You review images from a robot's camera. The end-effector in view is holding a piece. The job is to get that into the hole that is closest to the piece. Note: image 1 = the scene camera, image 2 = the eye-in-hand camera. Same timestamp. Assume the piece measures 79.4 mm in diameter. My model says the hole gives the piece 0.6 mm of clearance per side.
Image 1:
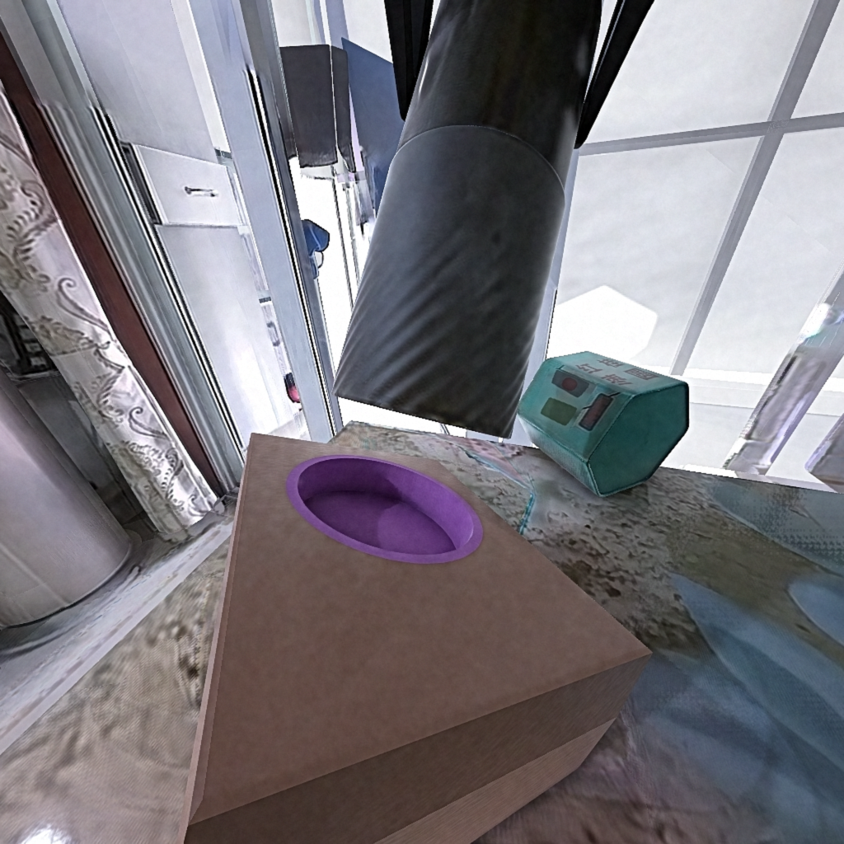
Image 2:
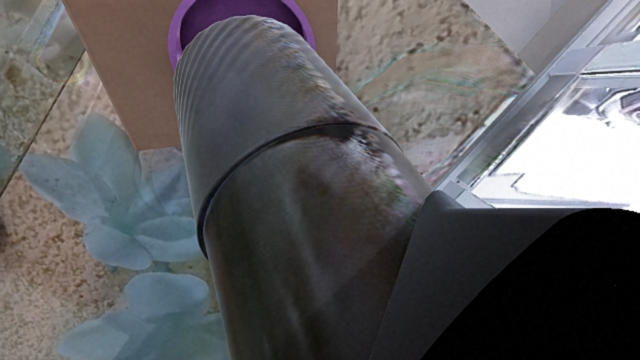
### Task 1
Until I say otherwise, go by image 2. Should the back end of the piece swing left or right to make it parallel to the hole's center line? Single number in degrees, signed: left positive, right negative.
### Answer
+10
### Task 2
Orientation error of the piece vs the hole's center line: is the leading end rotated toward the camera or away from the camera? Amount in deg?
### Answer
0°
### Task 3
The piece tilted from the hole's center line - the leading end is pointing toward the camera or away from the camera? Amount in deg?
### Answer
0°
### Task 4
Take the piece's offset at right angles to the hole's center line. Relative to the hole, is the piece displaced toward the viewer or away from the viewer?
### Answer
Away from the viewer
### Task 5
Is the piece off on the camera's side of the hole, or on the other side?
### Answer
the other side
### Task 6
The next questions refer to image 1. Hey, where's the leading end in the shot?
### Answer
[420, 417]
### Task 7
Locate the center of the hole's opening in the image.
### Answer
[389, 495]
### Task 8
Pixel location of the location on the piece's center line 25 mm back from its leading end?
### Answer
[434, 363]
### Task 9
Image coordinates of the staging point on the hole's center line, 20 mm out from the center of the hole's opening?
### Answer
[402, 455]
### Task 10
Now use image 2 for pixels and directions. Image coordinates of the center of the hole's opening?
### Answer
[246, 59]
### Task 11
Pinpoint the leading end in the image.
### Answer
[252, 93]
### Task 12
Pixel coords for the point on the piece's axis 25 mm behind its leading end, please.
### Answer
[263, 116]
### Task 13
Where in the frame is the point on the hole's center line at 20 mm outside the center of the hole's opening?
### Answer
[247, 72]
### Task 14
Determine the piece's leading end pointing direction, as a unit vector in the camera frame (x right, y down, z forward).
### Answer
[-0.37, -0.64, 0.67]
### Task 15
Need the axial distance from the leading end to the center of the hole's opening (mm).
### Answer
38.6
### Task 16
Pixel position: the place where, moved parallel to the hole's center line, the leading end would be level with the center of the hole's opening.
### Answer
[249, 64]
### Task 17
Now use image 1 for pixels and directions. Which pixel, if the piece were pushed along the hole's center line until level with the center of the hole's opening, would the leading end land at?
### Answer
[395, 494]
